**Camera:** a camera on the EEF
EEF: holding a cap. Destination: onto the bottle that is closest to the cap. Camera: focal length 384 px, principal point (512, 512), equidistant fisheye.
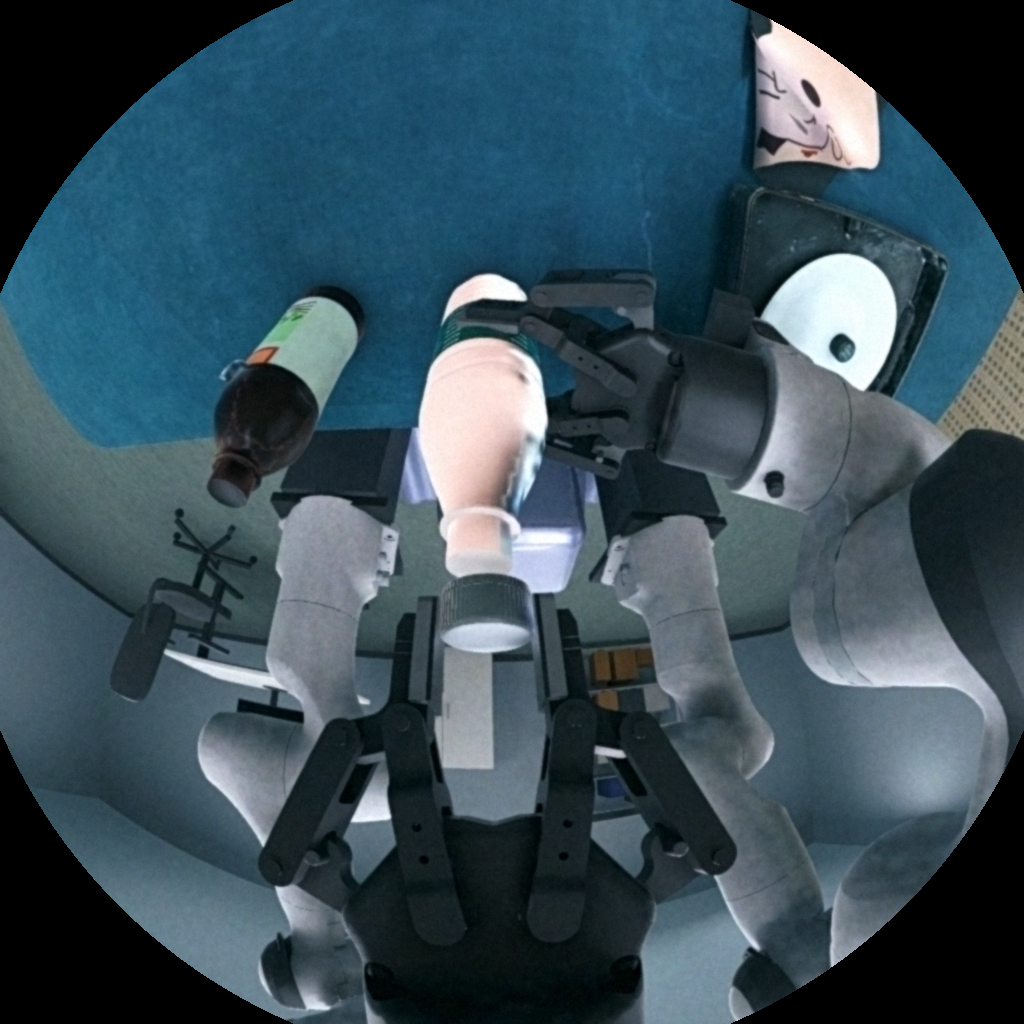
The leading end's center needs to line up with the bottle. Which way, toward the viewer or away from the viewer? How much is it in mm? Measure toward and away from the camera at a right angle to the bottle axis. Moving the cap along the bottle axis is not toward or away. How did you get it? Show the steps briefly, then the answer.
Leading end at (486, 594), bottle at (479, 566)
Gap along the axis ≈ 11.6 mm
Pushed straight on, it lands at (486, 565)
Its miss has a component of 0.9 px toward the viewer
Scale that way ≈ 1.22 px/mm
Offset = 0.9 / 1.22 = 0.7 mm
Answer: away, 0.7 mm
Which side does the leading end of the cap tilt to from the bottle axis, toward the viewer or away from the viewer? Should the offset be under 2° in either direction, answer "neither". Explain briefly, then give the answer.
Leading end at (486, 594)
10 mm back along its center line: (487, 620)
If it were straight, that would be at (486, 620)
The difference has a component of 0.5 px toward the viewer
At about 0.94 px/mm, that's 0.5 / 0.94 = 0.5 mm
Its back end leans asin(0.5 / 10) = 3° that way, so its leading end points away from the viewer
Answer: away
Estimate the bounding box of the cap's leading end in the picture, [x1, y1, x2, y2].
[441, 572, 531, 612]
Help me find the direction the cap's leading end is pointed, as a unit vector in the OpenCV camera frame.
[-0.05, -0.78, 0.62]
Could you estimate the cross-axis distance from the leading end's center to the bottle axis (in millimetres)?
2.9 mm
